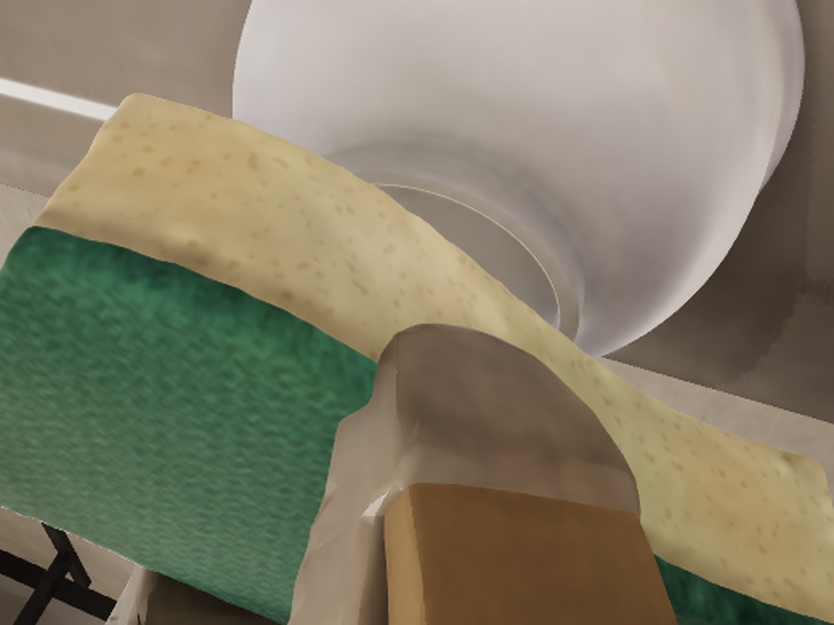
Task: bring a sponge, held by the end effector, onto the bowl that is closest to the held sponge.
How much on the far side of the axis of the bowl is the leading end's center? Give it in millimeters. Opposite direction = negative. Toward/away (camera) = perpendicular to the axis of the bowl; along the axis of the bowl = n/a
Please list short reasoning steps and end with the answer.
Leading end at (370, 381), bowl at (413, 292)
Gap along the axis ≈ 23.1 mm
Pushed straight on, it lands at (414, 277)
Its miss has a component of 14.3 px toward the camera
Scale that way ≈ 3.47 px/mm
Offset = 14.3 / 3.47 = 4.1 mm
Answer: -4.1
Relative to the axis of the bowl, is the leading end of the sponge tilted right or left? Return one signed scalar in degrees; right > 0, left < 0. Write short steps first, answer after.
Leading end at (370, 381)
10 mm back along its center line: (358, 437)
If it were straight, that would be at (348, 434)
The difference has a component of 10.1 px right
At about 6.68 px/mm, that's 10.1 / 6.68 = 1.5 mm
Its tail end leans asin(1.5 / 10) = 9° that way, so its leading end points left
Answer: -9
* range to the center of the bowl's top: 15.1 cm
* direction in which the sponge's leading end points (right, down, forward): [0.22, -0.67, 0.71]
